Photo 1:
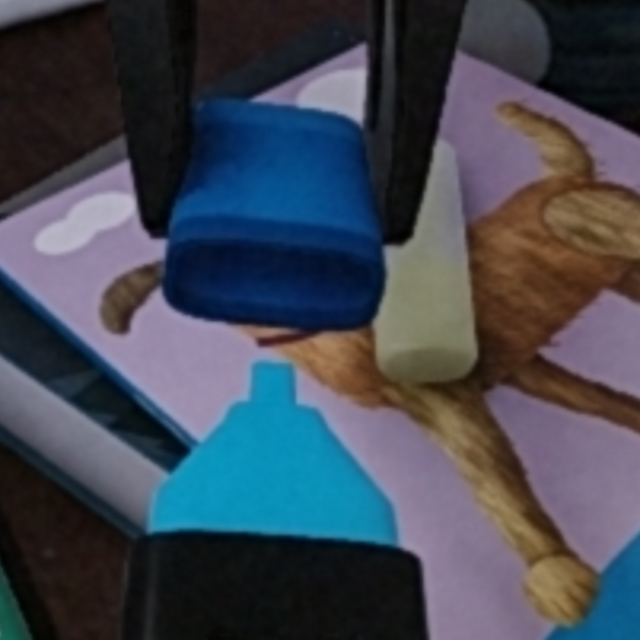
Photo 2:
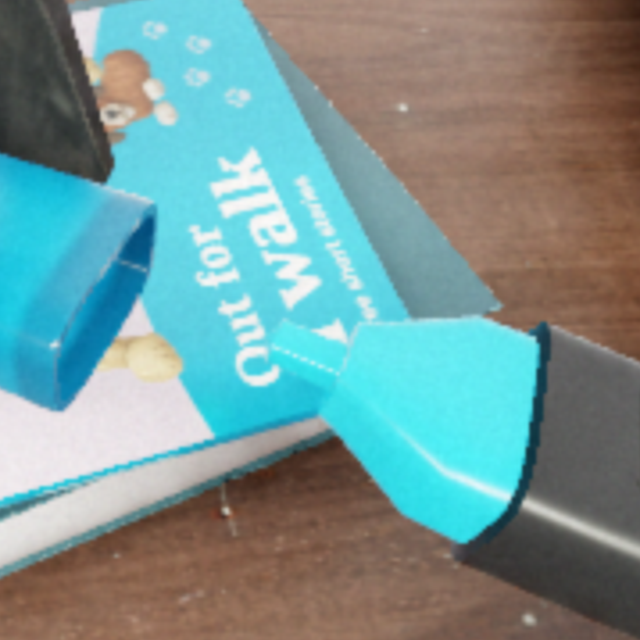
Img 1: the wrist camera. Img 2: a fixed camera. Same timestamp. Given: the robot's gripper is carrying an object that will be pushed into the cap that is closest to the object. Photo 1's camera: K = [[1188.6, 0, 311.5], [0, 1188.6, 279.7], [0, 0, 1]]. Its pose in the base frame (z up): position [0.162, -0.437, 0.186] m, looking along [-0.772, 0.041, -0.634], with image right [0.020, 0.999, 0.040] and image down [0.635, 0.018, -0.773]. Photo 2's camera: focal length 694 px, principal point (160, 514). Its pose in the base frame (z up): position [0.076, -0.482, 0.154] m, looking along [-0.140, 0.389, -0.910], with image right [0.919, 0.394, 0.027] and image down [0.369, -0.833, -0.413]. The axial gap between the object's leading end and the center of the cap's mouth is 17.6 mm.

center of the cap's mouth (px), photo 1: (274, 286)
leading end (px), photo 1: (272, 362)
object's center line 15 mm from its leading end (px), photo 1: (272, 479)
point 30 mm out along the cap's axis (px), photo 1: (272, 479)
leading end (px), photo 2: (265, 336)
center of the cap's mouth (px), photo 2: (109, 306)
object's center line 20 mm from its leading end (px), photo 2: (449, 415)
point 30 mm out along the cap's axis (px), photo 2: (369, 402)
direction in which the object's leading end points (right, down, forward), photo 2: [-0.91, -0.41, 0.03]
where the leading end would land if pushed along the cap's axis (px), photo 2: (107, 278)
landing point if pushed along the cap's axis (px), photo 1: (273, 258)

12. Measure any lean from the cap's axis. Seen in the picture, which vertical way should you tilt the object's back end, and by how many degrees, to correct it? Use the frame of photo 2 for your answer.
Up, 3°

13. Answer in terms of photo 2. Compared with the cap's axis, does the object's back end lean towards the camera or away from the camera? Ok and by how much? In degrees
5° away

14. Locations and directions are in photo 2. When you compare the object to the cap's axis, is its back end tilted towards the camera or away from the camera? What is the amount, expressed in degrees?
5° away

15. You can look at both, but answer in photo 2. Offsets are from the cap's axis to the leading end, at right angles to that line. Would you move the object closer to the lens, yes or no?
No

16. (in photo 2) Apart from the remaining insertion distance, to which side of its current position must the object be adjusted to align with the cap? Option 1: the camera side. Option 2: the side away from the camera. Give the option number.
2
